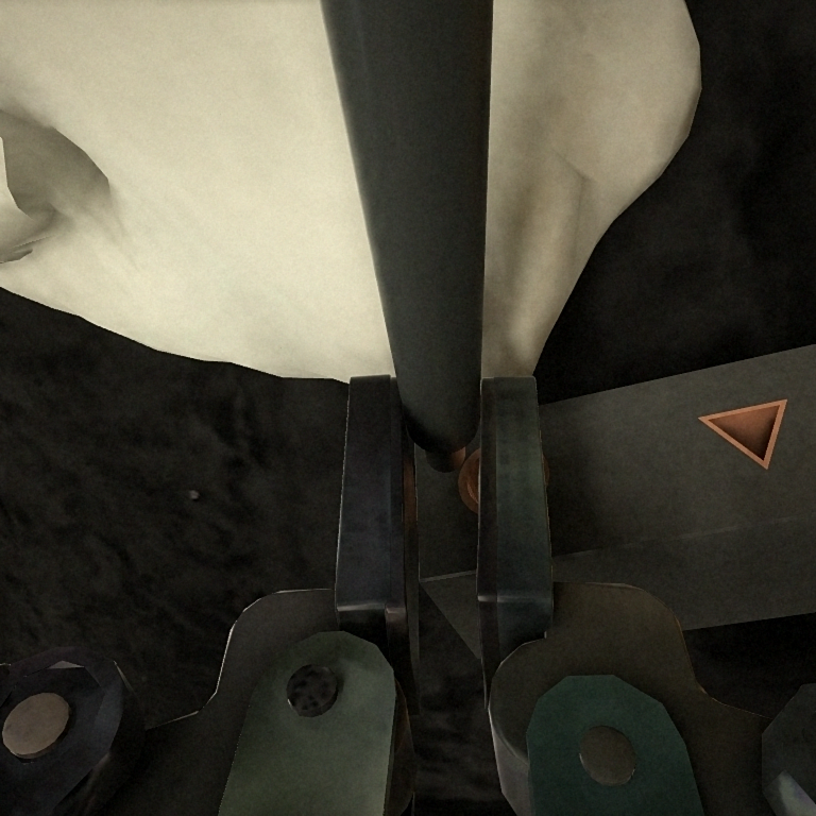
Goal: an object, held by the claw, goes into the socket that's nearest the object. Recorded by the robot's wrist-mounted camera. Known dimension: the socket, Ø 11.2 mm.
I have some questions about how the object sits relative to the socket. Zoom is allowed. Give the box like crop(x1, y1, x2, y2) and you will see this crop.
crop(260, 290, 590, 620)
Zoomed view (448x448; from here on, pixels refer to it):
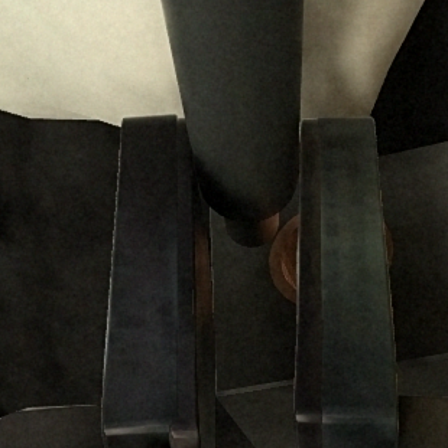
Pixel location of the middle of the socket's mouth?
[329, 254]
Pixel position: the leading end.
[251, 222]
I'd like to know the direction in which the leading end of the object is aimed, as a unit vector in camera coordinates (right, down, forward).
[0.08, 0.42, 0.90]
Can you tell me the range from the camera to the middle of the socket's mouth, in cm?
10.7 cm
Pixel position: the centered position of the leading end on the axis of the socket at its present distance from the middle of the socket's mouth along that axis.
[321, 235]
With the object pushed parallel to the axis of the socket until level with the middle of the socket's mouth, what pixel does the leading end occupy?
[261, 241]
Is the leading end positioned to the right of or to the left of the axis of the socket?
left
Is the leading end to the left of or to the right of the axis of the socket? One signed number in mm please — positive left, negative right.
6.3
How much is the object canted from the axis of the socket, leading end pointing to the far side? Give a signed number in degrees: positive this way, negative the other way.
18
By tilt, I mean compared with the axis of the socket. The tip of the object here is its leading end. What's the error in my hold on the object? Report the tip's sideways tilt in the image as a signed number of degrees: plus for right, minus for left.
-9°
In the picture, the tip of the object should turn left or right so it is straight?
right
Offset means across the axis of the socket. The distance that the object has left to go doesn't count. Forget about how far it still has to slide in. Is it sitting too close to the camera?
No
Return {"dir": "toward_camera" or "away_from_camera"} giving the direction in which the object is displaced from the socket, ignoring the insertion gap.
{"dir": "away_from_camera"}
